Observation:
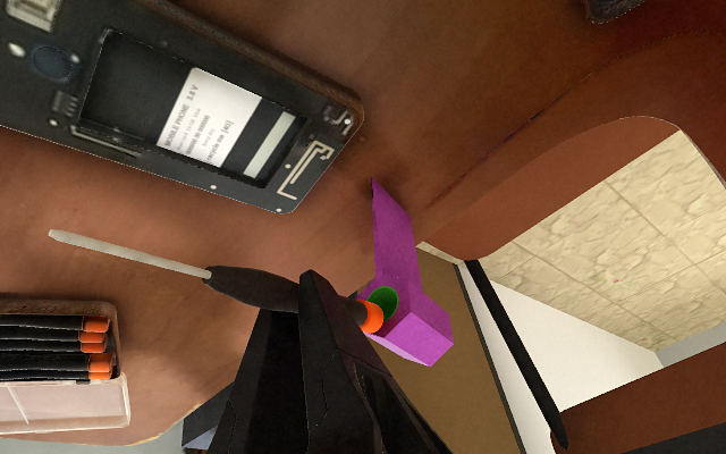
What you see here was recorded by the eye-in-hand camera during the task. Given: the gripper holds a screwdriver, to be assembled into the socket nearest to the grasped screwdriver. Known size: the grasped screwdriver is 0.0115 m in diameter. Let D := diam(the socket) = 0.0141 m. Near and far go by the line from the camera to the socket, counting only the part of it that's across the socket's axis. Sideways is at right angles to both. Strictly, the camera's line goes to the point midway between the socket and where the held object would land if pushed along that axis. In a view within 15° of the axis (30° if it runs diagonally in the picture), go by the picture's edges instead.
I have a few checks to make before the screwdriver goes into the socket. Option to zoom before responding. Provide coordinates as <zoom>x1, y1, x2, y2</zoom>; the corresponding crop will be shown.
<zoom>310, 290, 430, 410</zoom>
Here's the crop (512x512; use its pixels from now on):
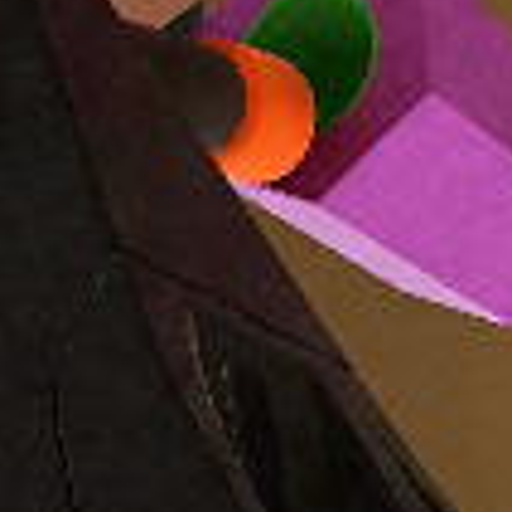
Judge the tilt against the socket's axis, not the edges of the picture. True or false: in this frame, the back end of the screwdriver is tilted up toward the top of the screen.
False
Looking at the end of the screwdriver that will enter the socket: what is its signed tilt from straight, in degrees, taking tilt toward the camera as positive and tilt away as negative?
-12°
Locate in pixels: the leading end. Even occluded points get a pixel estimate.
x=264, y=119
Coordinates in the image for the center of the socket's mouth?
x=305, y=59
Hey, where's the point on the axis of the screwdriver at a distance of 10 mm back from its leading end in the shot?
x=210, y=105
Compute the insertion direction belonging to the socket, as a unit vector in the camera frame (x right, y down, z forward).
[0.54, 0.48, 0.69]
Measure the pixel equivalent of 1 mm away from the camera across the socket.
8.4
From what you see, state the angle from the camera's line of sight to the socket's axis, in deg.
39
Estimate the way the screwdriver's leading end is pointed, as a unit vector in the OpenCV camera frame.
[0.48, 0.28, 0.83]
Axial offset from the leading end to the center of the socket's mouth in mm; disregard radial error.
3 mm
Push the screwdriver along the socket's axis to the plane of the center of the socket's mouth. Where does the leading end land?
x=283, y=132
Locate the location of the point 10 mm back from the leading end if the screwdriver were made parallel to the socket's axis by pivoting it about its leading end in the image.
x=203, y=80
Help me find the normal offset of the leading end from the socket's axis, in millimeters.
7
